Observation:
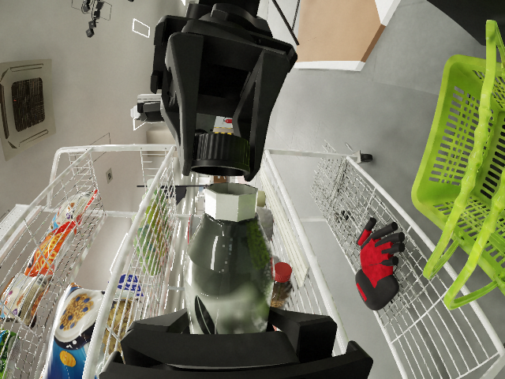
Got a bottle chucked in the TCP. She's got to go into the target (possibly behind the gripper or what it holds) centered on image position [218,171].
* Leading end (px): (232, 188)
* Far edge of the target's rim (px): (219, 175)
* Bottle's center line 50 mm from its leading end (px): (229, 271)
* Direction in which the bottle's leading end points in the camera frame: [0.07, -0.97, -0.25]
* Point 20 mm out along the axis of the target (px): (216, 210)
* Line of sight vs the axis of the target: 81°
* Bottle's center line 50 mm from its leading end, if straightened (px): (229, 285)
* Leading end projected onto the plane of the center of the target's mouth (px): (233, 171)
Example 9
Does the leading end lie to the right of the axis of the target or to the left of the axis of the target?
Right
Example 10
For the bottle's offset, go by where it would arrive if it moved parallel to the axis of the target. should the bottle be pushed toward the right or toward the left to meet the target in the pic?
toward the left
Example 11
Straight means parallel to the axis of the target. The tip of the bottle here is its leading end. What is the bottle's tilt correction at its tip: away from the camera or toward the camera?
The tip needs 20° away from the camera.
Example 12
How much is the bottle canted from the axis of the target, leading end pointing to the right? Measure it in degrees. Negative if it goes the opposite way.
0
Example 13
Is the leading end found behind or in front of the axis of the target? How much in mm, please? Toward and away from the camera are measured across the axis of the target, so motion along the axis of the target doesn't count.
Unclear from this view: somewhere between 11.0 mm in front and 3.0 mm behind. A closer look or another angle would help.
